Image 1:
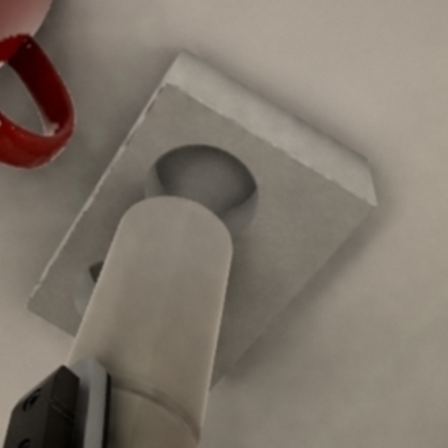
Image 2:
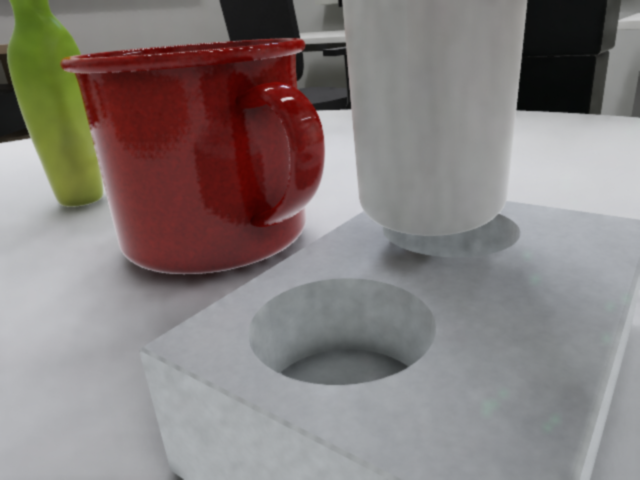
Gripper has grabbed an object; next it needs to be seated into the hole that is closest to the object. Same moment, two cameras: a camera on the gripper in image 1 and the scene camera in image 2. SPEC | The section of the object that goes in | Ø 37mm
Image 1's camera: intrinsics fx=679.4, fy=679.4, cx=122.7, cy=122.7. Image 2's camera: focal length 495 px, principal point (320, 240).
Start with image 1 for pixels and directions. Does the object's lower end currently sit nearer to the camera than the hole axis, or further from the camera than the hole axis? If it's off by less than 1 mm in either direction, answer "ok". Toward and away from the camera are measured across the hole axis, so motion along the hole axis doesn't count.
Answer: Further
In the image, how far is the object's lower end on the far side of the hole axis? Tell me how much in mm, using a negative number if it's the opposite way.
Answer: 10.5
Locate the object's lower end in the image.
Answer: (175, 237)
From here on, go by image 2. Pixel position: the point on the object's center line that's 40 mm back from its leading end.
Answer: (431, 39)
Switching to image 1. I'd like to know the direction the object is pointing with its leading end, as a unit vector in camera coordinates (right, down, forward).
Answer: [0.25, -0.54, 0.80]
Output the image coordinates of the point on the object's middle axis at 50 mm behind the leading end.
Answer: (139, 365)
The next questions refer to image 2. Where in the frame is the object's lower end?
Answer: (430, 201)
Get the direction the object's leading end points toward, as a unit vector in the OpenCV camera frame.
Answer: [0.12, 0.83, 0.54]
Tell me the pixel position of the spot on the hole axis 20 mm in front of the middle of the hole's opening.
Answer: (452, 159)
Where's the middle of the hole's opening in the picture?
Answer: (449, 228)
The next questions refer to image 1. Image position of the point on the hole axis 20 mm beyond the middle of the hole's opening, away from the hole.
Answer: (192, 228)
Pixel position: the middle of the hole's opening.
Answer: (200, 195)
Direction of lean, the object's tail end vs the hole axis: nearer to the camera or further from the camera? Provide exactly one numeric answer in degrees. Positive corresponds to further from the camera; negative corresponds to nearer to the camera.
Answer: 10
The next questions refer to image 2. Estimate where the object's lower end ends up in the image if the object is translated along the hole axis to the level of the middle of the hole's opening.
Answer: (430, 242)
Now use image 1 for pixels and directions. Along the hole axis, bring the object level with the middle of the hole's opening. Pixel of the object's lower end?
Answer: (181, 218)
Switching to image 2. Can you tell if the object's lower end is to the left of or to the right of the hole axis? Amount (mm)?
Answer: Left, 5.1 mm
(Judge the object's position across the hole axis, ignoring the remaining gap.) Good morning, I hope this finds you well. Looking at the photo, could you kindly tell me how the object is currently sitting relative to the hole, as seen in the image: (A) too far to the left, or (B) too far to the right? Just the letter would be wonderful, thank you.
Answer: A
